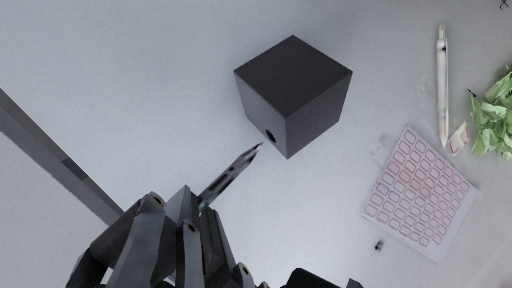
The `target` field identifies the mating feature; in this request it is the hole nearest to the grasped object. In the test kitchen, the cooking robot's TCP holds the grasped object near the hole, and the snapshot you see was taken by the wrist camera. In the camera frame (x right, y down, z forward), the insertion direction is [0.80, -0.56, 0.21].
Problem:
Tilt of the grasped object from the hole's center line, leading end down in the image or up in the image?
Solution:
up

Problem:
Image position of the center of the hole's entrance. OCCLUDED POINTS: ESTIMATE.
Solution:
(270, 136)

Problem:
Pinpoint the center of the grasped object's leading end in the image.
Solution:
(263, 141)

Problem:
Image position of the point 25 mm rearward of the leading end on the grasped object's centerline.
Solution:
(239, 165)

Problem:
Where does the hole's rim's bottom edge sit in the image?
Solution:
(275, 142)

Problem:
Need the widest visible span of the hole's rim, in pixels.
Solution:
16

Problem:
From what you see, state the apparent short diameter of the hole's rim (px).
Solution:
5

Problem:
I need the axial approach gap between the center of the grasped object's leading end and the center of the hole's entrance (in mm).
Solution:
7.3

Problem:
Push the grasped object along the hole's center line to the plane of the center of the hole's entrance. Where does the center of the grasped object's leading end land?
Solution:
(270, 136)
